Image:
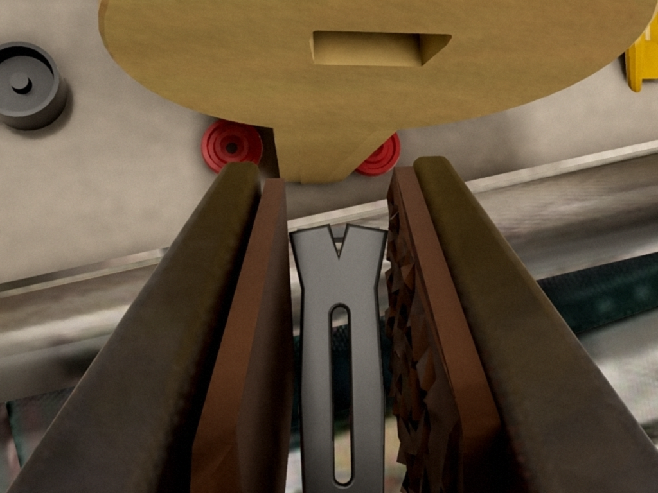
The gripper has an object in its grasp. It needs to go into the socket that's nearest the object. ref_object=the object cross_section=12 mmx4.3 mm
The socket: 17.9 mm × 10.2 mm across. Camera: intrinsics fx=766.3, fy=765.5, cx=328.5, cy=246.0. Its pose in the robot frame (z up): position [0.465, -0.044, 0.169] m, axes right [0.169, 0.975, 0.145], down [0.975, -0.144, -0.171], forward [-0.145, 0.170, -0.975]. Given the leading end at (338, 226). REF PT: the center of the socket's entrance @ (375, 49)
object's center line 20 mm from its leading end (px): (341, 393)
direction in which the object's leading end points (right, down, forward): [-0.02, -0.97, 0.22]
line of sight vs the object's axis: 76°
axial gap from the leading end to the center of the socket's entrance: 23.8 mm
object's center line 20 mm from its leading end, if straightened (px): (344, 393)
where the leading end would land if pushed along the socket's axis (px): (331, 43)
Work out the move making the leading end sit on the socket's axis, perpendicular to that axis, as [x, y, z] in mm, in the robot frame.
[0.8, 6.1, -1.5]
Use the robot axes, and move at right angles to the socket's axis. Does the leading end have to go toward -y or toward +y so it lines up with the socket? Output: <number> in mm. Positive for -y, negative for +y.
-6.1
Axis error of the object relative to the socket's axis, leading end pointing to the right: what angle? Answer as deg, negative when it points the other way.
1
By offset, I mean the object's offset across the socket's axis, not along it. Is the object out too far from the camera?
No
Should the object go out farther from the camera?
Yes
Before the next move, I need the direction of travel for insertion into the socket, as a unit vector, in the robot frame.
[-0.99, 0.13, 0.00]
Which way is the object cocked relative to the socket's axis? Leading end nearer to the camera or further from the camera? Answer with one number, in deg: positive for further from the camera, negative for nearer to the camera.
3
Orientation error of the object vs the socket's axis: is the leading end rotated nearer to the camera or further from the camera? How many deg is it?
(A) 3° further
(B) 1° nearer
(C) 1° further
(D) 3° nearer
A
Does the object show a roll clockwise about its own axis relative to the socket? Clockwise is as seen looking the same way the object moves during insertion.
no
